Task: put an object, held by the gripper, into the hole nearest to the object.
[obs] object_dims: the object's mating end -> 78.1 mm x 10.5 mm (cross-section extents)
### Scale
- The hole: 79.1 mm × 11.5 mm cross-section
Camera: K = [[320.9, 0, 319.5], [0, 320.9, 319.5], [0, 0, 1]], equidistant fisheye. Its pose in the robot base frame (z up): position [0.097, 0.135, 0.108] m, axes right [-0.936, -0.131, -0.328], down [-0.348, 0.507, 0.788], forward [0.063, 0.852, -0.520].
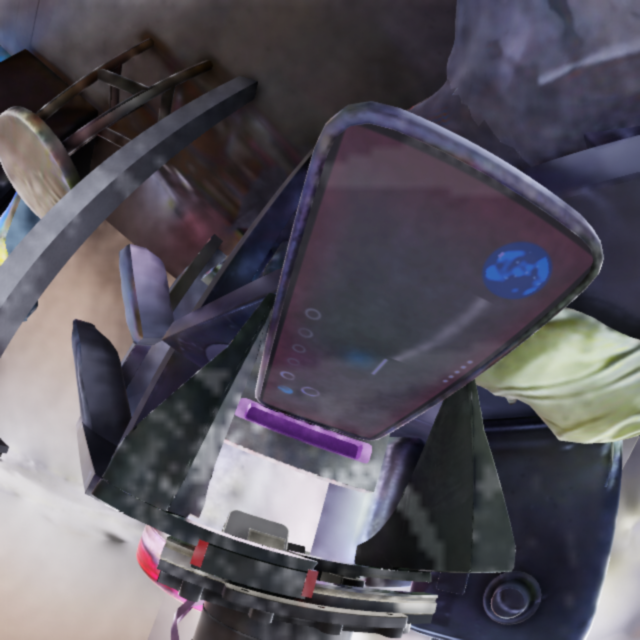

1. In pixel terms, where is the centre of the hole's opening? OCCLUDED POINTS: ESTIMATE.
(304, 431)

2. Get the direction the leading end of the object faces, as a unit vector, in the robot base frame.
[0.09, 0.99, 0.10]

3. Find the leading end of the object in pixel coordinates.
(316, 417)

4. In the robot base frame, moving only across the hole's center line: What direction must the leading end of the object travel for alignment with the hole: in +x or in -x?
+x

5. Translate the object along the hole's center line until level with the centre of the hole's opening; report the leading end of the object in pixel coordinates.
(312, 421)

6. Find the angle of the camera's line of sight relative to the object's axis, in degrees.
22

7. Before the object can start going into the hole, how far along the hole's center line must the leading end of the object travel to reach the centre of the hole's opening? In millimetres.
Unclear when looking along the axis: roughly 0 to 21 mm. A side view would help.

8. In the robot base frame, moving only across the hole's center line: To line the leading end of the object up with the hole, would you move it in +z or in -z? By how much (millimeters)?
8.4 mm +z

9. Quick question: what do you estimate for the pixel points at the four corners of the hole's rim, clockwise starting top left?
(250, 401), (364, 443), (359, 460), (243, 417)

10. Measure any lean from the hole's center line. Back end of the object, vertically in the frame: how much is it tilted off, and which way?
5°, up

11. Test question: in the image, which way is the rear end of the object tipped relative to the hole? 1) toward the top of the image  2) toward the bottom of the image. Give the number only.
1

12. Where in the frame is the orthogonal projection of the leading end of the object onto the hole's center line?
(307, 428)

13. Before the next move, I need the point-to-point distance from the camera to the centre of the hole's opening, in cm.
20.8 cm

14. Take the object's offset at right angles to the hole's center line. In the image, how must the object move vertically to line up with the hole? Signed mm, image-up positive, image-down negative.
-6.9 mm

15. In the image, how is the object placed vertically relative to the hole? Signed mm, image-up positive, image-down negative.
+6.9 mm

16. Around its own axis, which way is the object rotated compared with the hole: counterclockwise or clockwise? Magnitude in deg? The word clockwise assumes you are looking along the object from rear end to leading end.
2 degrees counterclockwise

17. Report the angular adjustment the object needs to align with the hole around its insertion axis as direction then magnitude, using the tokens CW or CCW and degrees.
CW 2

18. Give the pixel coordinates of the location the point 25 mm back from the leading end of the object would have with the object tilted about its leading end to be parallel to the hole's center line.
(324, 408)
